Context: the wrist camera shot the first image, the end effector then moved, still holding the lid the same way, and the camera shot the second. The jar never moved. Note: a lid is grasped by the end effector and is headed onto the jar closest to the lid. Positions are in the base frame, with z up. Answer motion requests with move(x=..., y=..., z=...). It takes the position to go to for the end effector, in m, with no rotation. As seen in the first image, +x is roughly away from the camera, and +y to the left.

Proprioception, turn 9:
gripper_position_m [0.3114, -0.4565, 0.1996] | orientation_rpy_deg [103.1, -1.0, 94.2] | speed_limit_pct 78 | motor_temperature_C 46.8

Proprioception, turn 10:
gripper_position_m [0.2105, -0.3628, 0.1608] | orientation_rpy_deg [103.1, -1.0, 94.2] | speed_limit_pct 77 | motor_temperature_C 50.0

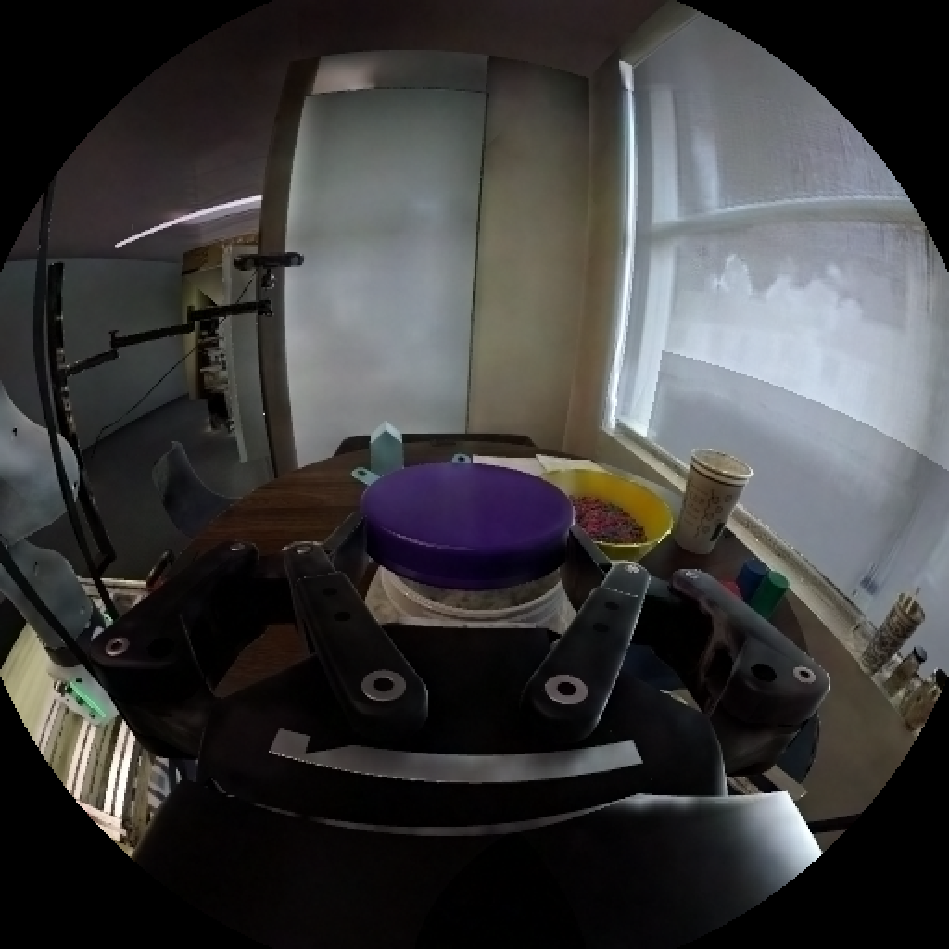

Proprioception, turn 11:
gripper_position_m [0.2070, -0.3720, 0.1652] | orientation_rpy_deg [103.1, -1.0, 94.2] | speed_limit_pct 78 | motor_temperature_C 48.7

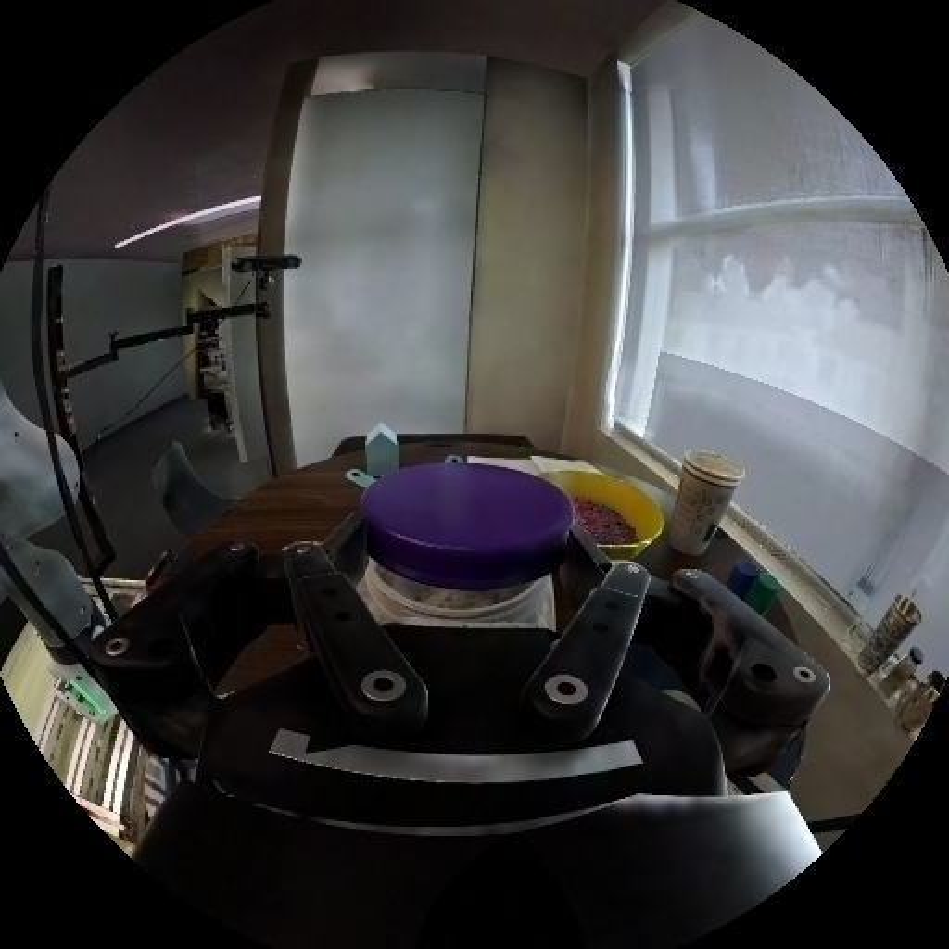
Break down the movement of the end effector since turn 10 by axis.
[-0.0035, -0.0092, 0.0044]
